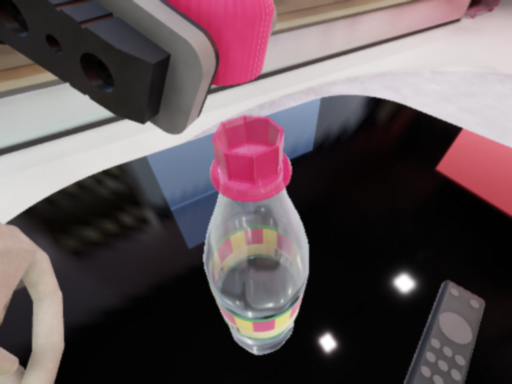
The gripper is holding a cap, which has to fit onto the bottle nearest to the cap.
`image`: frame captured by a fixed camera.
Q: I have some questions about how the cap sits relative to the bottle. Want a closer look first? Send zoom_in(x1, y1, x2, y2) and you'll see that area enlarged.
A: zoom_in(90, 0, 350, 260)
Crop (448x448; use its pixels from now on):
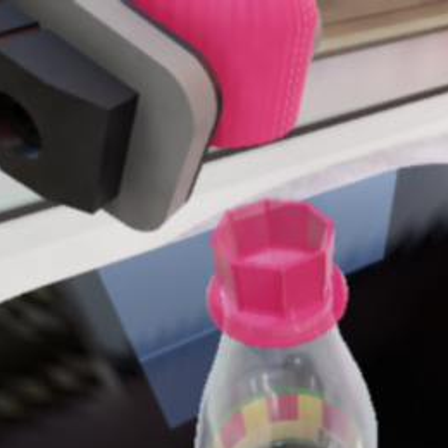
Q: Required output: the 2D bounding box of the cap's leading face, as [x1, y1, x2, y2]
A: [86, 57, 298, 147]
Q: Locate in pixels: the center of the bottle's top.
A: [272, 230]
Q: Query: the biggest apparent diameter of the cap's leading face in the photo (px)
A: 214
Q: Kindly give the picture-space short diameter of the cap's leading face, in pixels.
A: 86
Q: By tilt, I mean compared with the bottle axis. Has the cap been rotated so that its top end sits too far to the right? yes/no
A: yes
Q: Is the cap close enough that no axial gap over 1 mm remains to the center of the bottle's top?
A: no
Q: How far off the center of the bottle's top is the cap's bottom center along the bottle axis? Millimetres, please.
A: 26.5 mm
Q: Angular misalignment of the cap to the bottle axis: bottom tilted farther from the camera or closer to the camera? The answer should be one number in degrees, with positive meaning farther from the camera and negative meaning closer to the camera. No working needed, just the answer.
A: 2
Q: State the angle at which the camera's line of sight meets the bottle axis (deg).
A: 55
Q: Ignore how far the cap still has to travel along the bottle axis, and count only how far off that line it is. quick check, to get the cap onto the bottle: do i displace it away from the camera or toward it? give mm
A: away from the camera, 2.5 mm
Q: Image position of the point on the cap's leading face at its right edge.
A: [297, 109]
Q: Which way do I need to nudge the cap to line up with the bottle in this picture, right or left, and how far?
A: Right, 9.9 mm
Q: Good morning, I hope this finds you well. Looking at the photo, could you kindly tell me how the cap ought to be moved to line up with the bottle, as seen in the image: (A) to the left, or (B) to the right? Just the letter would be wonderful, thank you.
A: B
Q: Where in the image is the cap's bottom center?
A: [198, 96]
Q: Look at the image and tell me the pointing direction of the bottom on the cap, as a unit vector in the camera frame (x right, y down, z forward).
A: [-0.17, 0.65, 0.74]
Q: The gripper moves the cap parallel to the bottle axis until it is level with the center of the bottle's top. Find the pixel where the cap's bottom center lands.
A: [223, 243]
